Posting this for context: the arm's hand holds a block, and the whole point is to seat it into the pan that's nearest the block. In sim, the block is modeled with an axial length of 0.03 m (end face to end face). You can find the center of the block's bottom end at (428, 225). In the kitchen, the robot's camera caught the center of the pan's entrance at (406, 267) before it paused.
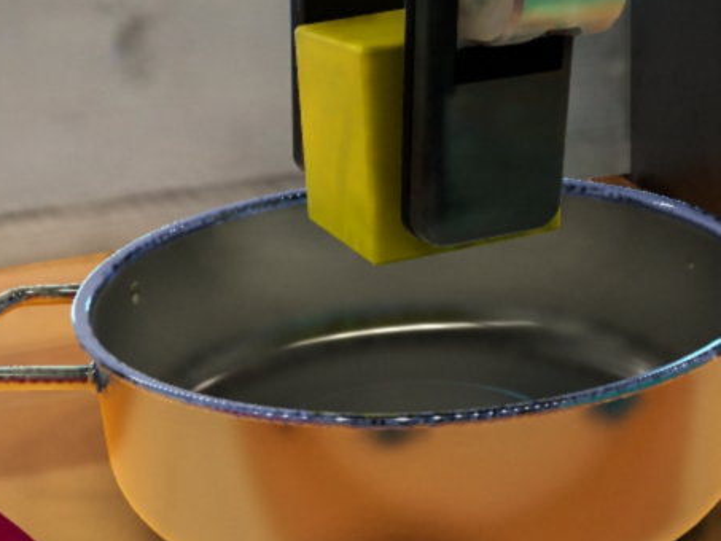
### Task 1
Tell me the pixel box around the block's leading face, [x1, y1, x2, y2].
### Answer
[308, 188, 562, 269]
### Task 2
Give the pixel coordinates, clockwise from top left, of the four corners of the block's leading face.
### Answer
(308, 220), (477, 188), (562, 231), (370, 269)
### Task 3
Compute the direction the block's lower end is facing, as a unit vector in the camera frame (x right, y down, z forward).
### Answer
[0.12, 0.92, 0.38]
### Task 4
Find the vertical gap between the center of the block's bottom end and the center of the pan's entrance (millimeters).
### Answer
4.0 mm
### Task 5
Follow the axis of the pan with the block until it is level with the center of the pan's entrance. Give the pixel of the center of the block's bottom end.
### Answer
(429, 250)
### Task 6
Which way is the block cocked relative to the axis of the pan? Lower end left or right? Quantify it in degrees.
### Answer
Right, 1 degree
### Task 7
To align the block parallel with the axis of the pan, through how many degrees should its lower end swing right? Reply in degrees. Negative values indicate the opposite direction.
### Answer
-1
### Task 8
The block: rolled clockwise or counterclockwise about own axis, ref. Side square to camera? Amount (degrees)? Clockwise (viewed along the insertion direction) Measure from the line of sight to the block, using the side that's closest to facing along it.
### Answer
Counterclockwise, 23 degrees
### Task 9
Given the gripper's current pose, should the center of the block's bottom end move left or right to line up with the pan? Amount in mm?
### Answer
Left, 3.4 mm
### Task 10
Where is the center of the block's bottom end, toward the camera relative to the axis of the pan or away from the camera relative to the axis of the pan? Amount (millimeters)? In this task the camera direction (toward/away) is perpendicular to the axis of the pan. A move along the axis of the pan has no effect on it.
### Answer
Away, 6.8 mm
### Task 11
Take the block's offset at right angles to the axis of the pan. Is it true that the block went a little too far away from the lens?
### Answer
Yes
